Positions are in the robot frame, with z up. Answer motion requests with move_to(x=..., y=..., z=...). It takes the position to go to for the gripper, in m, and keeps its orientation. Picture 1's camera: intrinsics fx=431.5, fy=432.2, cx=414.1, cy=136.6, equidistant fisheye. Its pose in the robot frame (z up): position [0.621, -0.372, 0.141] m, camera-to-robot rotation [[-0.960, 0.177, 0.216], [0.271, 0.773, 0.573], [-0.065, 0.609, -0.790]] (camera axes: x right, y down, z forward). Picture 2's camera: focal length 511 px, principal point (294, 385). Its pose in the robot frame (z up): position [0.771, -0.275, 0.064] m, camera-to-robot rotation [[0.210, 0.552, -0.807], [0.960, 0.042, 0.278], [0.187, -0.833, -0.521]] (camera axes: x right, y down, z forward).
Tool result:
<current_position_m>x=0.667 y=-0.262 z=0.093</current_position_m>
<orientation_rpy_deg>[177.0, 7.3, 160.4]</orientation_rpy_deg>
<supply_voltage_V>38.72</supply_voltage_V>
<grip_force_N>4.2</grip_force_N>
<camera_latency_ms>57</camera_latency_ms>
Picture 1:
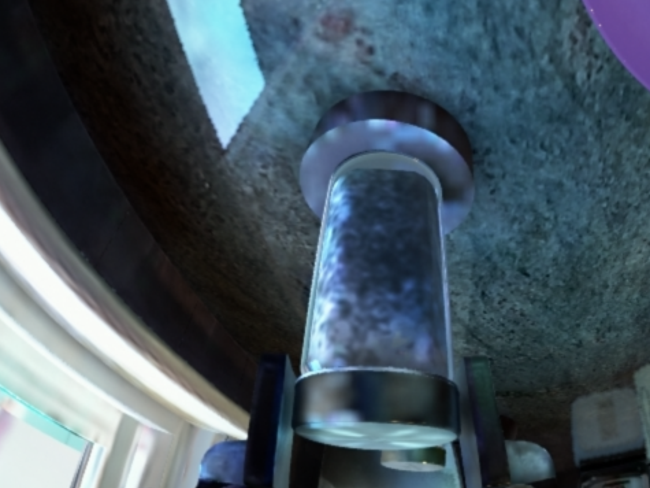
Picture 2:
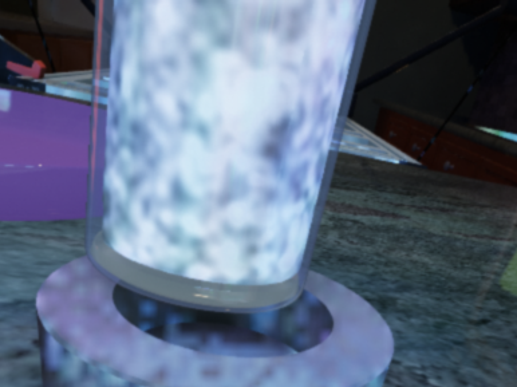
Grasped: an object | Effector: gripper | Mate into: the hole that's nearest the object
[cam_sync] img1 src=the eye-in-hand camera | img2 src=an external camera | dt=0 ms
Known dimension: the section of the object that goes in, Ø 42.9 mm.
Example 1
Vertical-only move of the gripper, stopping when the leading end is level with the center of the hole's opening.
move_to(x=0.667, y=-0.262, z=0.089)
